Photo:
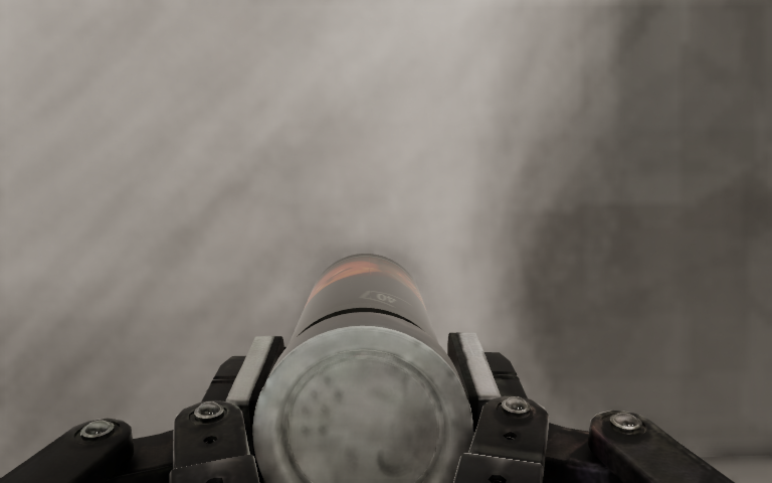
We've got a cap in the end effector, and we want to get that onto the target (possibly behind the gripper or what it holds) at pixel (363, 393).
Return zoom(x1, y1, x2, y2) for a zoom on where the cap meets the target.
zoom(180, 113, 550, 483)
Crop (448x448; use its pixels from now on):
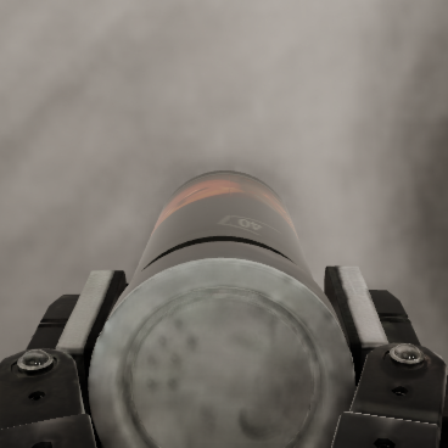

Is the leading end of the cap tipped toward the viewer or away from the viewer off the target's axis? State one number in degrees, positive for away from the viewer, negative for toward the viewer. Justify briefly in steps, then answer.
If it were straight, the cap would be seen about 22° from end-on
It's seen about 21° from end-on
Its tail end leans 22 - 21 = 1° toward the viewer, so its leading end points away from the viewer
Final answer: 1

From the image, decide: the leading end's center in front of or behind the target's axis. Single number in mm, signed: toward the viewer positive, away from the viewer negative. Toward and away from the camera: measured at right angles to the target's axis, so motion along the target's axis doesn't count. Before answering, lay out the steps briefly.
Leading end at (223, 360), target at (222, 340)
Gap along the axis ≈ 18.5 mm
Pushed straight on, it lands at (224, 322)
Its miss has a component of 17.5 px toward the viewer
Scale that way ≈ 5.11 px/mm
Offset = 17.5 / 5.11 = 3.4 mm
Final answer: 3.4

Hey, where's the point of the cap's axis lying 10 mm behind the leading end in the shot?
(222, 384)

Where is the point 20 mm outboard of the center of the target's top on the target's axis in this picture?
(220, 383)

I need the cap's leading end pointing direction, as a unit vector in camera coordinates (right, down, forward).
[-0.01, -0.12, 0.99]

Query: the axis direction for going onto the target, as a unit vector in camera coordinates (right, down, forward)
[-0.02, -0.14, 0.99]

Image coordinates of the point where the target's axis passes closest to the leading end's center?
(220, 379)

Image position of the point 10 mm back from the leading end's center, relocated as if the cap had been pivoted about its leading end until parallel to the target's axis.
(222, 385)

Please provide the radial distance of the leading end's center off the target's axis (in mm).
3.4
